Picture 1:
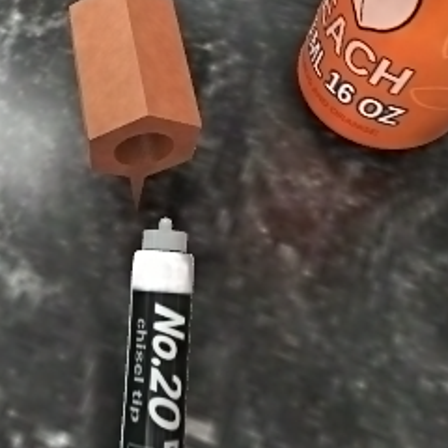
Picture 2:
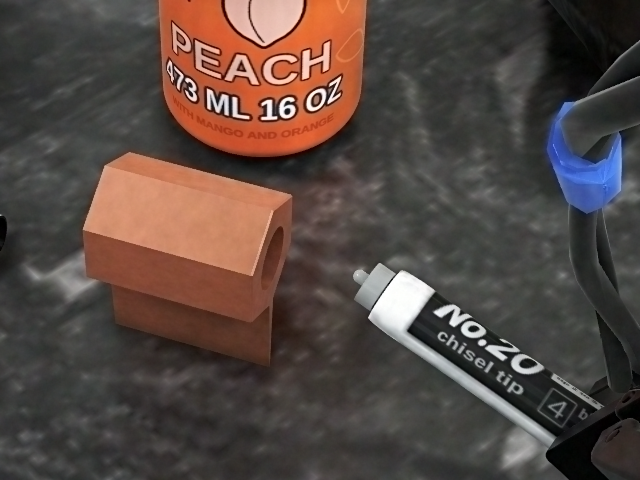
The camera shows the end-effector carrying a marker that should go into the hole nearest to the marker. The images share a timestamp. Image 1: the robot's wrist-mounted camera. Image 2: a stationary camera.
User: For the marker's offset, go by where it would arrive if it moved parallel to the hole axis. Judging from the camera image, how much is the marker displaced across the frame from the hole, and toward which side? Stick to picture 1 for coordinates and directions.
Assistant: 2.7 mm toward the right

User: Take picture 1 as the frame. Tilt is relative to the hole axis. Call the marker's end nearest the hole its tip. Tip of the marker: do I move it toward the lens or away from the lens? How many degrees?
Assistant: Away from the lens, 15°

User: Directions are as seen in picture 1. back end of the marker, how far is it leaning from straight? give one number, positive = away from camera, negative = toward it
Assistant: +15°

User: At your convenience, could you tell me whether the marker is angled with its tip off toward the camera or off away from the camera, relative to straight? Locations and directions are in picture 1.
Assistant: Toward

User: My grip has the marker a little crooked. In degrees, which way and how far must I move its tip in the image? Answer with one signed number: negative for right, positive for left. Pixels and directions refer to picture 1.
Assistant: 14°

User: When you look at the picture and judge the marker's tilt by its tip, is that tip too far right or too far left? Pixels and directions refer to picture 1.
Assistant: The tip is too far right.

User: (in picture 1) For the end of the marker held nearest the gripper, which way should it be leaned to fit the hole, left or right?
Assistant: right
